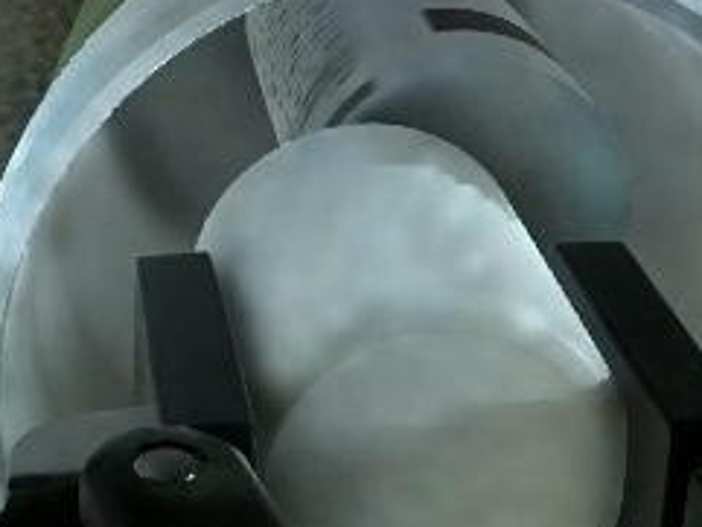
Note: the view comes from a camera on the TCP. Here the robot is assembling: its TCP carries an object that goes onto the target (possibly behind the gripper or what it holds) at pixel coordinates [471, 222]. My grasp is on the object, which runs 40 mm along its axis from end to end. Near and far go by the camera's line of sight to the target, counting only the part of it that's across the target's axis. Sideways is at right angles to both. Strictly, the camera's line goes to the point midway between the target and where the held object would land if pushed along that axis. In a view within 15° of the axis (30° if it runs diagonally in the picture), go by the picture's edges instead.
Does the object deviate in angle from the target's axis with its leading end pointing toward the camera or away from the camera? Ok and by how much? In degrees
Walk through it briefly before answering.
If it were straight, the object would be seen about 25° from end-on
It's seen about 27° from end-on
Its tail end leans 27 - 25 = 2° away from the camera, so its leading end points toward the camera
Answer: toward, 2°
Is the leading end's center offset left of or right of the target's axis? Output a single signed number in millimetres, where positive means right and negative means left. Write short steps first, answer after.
Leading end at x=356, y=278, target at x=471, y=222
Gap along the axis ≈ 4.8 mm
Pushed straight on, it lands at x=350, y=260
Its miss has a component of 126.5 px left
Scale that way ≈ 9.56 px/mm
Offset = 126.5 / 9.56 = 13.2 mm
Answer: -13.2
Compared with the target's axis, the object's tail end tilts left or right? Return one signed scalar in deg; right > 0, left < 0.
1
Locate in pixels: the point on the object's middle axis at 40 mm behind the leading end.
x=434, y=487
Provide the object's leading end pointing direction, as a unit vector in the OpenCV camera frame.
[-0.06, -0.33, 0.94]
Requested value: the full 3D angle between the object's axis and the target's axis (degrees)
2°
